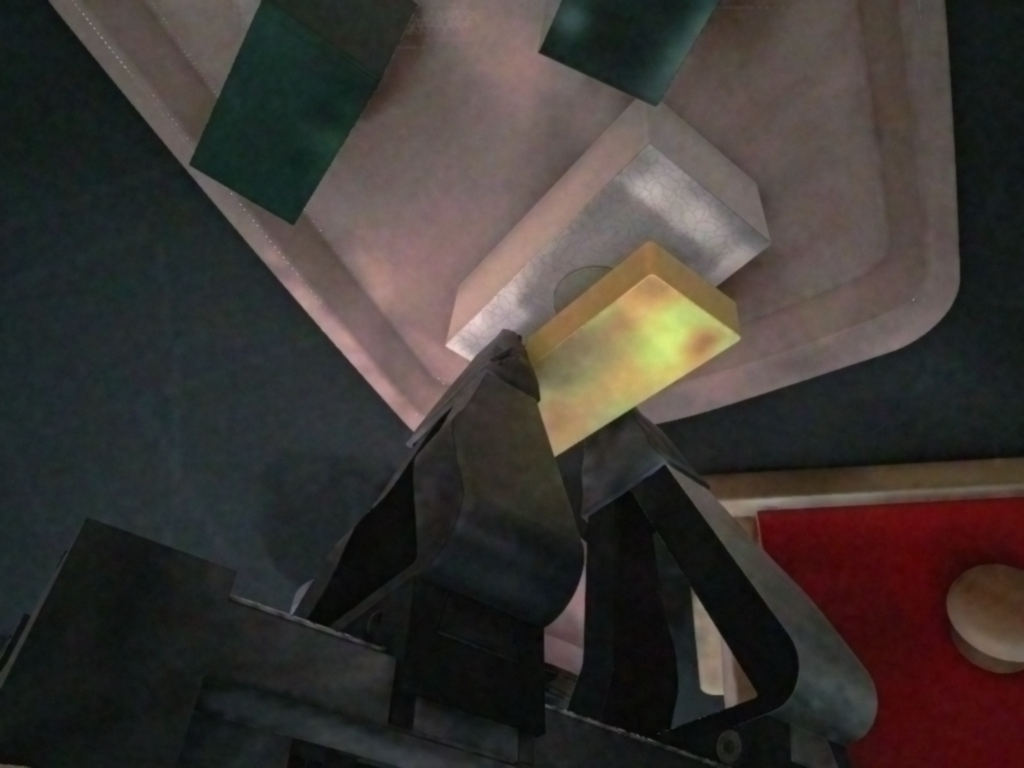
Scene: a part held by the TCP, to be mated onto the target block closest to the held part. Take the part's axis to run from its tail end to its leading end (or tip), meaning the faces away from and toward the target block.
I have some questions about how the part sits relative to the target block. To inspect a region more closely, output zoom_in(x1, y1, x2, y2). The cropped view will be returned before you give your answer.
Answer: zoom_in(340, 70, 860, 590)
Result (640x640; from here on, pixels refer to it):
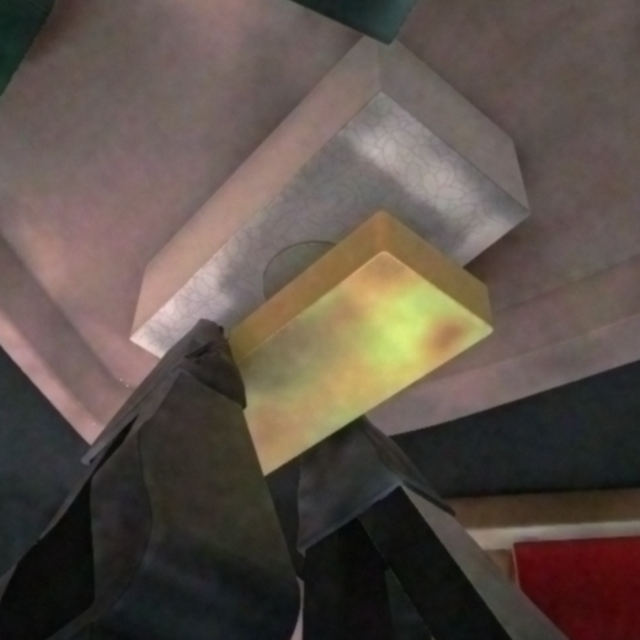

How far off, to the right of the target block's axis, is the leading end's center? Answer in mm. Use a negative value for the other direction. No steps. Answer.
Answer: -5.8

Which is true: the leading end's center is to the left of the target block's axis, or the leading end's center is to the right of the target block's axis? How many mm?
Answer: Left, 5.8 mm

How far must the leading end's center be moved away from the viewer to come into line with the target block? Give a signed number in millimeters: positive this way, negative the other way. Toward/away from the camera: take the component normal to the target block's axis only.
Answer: -9.5

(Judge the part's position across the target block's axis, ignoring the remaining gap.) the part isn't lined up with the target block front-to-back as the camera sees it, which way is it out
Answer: back, away from the camera

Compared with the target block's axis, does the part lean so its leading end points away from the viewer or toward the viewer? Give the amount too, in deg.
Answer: Toward, 4°

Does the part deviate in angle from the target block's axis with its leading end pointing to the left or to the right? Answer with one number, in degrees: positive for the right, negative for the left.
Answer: 0

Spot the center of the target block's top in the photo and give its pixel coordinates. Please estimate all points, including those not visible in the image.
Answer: [314, 287]

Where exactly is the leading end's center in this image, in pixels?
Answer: [278, 366]

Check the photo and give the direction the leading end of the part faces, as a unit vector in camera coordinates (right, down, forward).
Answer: [0.09, -0.76, 0.64]

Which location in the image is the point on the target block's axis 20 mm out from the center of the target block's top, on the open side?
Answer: [312, 364]

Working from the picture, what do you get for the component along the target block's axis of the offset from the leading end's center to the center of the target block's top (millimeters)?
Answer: 10.9 mm

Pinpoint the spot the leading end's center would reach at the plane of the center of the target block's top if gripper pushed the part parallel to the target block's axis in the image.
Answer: [280, 325]

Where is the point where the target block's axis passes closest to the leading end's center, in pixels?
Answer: [313, 327]

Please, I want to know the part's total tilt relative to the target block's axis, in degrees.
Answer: 4°
